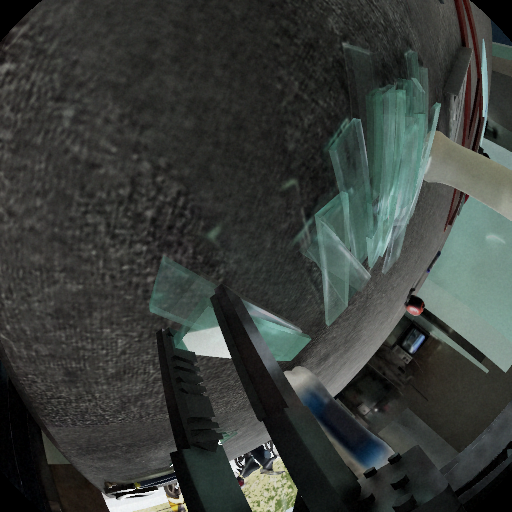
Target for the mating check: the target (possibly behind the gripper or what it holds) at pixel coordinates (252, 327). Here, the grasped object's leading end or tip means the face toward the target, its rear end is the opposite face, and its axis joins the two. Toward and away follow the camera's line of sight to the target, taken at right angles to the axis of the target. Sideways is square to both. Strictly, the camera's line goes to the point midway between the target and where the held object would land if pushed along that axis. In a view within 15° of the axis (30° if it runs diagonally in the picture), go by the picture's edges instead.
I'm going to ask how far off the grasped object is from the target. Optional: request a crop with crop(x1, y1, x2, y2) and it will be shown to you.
crop(90, 160, 360, 430)
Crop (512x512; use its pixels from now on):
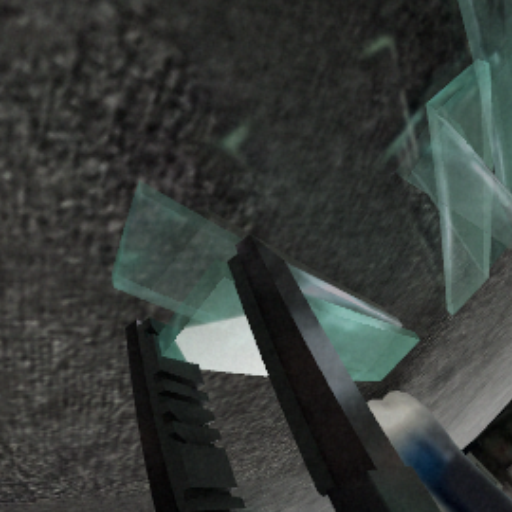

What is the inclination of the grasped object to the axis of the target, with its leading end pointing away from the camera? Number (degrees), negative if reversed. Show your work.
If it were straight, the grasped object would be seen about 65° from end-on
It's seen about 69° from end-on
Its rear end leans 69 - 65 = 4° away from the camera, so its leading end points toward the camera
Final answer: -4
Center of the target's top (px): (307, 317)
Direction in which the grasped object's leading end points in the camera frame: [-0.58, -0.53, 0.62]
